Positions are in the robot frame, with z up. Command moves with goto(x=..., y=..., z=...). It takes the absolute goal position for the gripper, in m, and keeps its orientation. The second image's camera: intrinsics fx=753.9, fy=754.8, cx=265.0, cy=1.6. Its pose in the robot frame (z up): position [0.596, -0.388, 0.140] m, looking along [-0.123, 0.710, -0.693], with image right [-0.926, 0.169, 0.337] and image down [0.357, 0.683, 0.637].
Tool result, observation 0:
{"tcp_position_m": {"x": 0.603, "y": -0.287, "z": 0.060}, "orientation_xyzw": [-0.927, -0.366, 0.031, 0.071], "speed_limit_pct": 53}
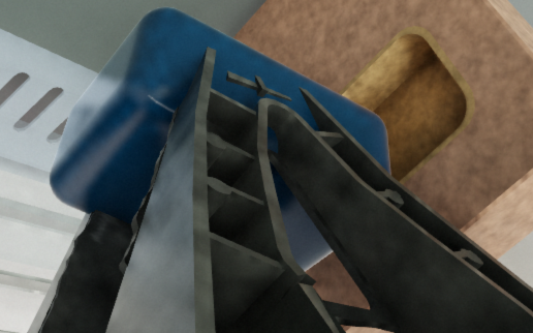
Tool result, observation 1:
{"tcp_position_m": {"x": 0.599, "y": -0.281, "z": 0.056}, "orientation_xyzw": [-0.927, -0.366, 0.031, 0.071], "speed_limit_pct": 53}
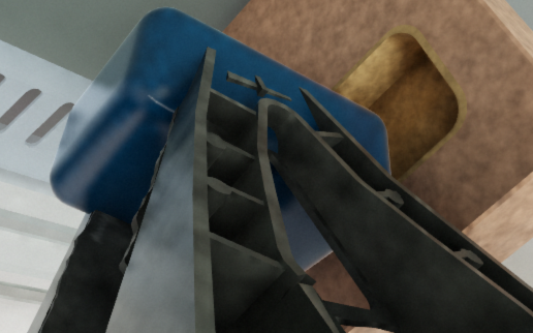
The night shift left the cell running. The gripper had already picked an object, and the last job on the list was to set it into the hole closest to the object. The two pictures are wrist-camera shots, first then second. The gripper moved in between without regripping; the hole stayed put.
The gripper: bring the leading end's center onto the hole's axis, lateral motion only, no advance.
goto(x=0.591, y=-0.287, z=0.044)
